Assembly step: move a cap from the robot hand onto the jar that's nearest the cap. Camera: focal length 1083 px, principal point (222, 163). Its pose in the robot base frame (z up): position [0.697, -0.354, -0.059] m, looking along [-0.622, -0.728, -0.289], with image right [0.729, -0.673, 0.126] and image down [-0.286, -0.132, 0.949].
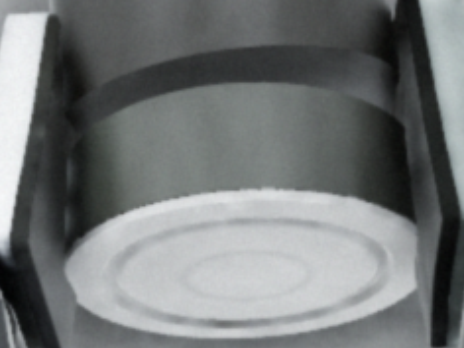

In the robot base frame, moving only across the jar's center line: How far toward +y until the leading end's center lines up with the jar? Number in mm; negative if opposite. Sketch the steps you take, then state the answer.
Move to the right ≈ -0.1 mm, along [0.77, -0.64, 0.00]
Move away from the viewer ≈ -0.7 mm, along [-0.64, -0.77, 0.00]
y: -0.1 × -0.64 + -0.7 × -0.77 = 0.6 mm
Final answer: +0.6
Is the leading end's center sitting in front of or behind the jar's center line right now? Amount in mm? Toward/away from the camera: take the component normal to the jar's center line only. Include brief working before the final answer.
Leading end at (241, 175), jar at (232, 115)
Gap along the axis ≈ 7.2 mm
Pushed straight on, it lands at (233, 117)
Its miss has a component of 1.9 px away from the viewer
Scale that way ≈ 2.78 px/mm
Offset = 1.9 / 2.78 = 0.7 mm
Final answer: 0.7 mm behind
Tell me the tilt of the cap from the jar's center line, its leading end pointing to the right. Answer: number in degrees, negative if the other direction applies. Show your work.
Leading end at (241, 175)
10 mm back along its center line: (246, 254)
If it were straight, that would be at (253, 258)
The difference has a component of 6.4 px to the left
At about 8.85 px/mm, that's 6.4 / 8.85 = 0.7 mm
Its rear end leans asin(0.7 / 10) = 4° that way, so its leading end points to the right
Final answer: +4
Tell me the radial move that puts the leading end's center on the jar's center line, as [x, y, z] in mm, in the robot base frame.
[0.4, 0.6, 0.0]
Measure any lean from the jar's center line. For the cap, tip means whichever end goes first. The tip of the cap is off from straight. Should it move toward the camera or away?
toward
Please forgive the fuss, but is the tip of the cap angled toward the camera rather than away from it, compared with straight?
No
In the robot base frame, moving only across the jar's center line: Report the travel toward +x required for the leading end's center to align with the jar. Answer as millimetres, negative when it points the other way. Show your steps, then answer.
Move to the right ≈ -0.1 mm, along [0.77, -0.64, 0.00]
Move away from the viewer ≈ -0.7 mm, along [-0.64, -0.77, 0.00]
x: -0.1 × 0.77 + -0.7 × -0.64 = 0.4 mm
Final answer: +0.4
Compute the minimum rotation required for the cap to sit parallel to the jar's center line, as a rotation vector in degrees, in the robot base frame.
[11, -4, 0]
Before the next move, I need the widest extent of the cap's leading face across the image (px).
351
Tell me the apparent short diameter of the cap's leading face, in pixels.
161
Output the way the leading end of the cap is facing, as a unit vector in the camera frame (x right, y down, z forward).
[-0.04, -0.88, 0.46]
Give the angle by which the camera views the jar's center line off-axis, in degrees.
71
